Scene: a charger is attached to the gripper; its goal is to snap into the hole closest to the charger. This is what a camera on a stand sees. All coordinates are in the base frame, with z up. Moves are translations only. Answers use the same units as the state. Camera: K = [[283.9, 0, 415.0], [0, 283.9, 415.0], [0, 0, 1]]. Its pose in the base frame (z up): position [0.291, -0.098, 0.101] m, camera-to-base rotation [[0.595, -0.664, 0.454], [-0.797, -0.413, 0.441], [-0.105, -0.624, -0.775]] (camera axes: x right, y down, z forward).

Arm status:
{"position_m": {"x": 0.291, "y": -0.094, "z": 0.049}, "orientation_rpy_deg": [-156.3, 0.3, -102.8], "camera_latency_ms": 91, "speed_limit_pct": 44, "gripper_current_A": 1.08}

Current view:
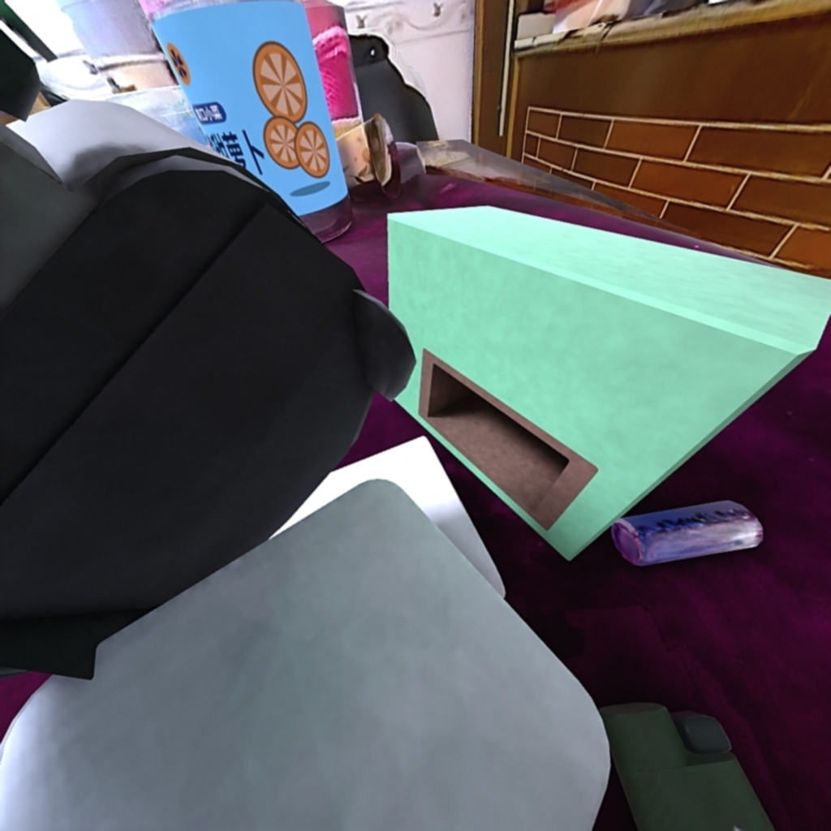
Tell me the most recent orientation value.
[-156.3, 0.3, -102.8]

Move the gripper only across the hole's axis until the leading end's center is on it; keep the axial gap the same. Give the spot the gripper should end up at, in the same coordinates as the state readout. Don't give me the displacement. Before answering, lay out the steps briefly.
Now at {"x": 0.291, "y": -0.094, "z": 0.049}
Move by {"x": 0.006, "y": 0.024, "z": -0.003}
x: 0.291 + 0.006 = 0.297
y: -0.094 + 0.024 = -0.070
z: 0.049 - 0.003 = 0.046
Final answer: {"x": 0.297, "y": -0.070, "z": 0.046}
